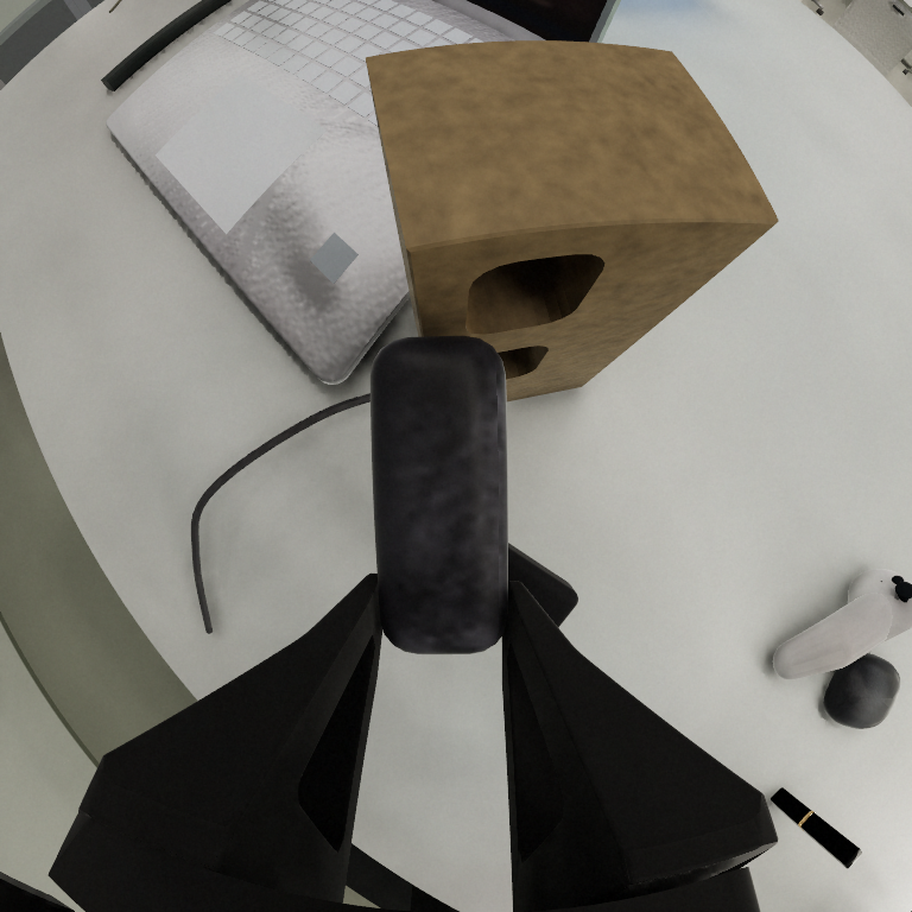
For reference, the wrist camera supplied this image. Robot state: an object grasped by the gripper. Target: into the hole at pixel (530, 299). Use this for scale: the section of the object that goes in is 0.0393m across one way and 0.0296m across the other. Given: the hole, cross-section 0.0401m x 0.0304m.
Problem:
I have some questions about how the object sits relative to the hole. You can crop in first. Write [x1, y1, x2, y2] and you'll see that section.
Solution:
[60, 110, 610, 660]
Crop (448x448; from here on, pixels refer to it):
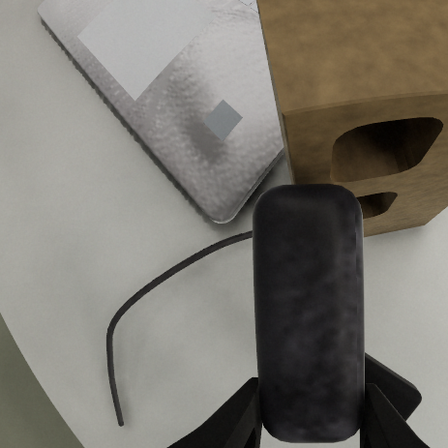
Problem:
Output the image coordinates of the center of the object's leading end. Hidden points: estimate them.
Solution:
(308, 191)
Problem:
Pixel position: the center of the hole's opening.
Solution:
(382, 153)
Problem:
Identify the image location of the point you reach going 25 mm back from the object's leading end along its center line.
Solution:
(309, 276)
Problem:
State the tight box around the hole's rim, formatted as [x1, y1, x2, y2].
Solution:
[330, 117, 443, 182]
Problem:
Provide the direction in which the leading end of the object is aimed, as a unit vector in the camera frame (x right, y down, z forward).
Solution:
[-0.02, -1.00, -0.05]
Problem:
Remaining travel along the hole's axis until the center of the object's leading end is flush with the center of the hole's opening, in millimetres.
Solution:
4.9 mm
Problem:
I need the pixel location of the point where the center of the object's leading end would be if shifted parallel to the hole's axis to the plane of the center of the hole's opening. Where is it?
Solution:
(305, 176)
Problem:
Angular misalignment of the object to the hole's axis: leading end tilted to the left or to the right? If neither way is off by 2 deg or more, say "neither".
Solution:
right
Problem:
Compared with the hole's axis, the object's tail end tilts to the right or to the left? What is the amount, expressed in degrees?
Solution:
left, 12 deg
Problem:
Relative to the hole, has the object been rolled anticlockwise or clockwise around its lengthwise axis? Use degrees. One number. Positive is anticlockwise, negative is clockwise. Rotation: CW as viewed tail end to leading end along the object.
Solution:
2
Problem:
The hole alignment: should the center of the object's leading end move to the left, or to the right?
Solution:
right
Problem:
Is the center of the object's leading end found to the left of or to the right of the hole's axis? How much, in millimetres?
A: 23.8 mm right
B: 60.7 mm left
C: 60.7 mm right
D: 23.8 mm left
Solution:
D
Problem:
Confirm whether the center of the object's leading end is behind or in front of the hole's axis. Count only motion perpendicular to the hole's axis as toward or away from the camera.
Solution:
behind
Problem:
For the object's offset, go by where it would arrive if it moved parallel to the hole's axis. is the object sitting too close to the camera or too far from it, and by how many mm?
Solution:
too far from the camera, 3.2 mm
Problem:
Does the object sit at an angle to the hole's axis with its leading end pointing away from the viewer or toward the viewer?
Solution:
toward
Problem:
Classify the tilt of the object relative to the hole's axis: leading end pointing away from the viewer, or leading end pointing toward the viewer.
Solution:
toward
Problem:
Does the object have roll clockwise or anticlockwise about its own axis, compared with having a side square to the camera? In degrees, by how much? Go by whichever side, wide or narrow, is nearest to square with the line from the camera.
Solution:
anticlockwise, 2 deg
